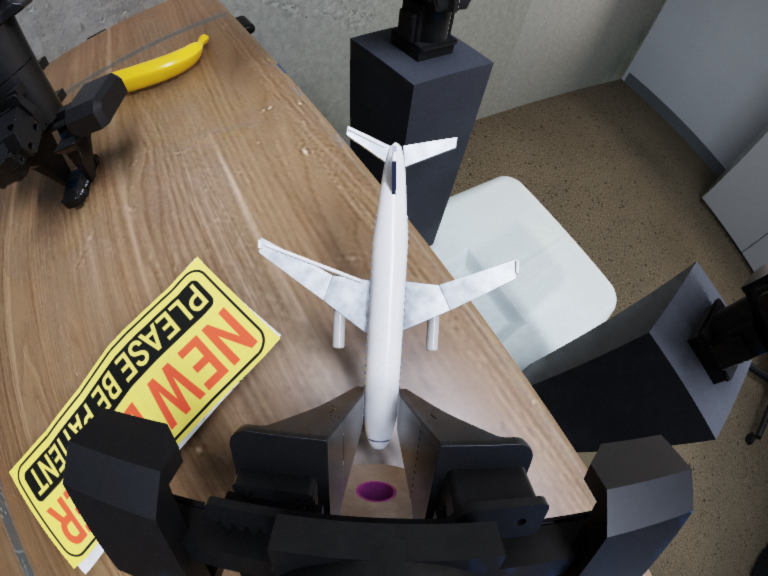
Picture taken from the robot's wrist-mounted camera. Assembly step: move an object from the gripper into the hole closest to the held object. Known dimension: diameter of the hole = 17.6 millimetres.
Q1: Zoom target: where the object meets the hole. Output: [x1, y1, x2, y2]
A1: [270, 330, 460, 520]
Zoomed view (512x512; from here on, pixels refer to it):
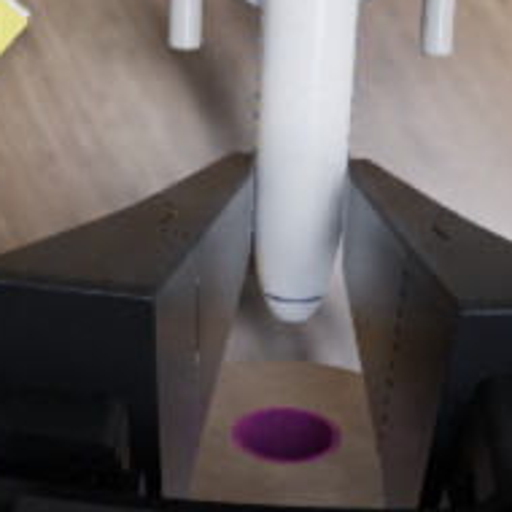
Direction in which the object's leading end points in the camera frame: [-0.05, 1.00, -0.03]
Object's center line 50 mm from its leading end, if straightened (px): x=307, y=44
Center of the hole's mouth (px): x=286, y=434
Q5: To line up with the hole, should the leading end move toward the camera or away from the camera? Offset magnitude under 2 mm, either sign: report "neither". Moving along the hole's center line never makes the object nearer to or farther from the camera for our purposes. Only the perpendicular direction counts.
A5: Away
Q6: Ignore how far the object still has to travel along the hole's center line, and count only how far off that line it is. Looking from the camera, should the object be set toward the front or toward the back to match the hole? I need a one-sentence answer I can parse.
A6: It should be set toward the back.
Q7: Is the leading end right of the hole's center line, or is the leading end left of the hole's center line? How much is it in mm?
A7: Left, 0.4 mm
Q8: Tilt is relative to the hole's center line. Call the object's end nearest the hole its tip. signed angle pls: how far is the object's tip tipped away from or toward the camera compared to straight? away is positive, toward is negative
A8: -3°
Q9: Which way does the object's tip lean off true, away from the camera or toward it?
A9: Toward
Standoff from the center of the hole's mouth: 25.8 mm
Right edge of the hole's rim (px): x=334, y=436
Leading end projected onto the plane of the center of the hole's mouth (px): x=283, y=442
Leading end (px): x=291, y=322
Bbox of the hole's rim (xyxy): [238, 410, 333, 460]
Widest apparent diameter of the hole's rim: 95 px
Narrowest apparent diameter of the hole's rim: 50 px
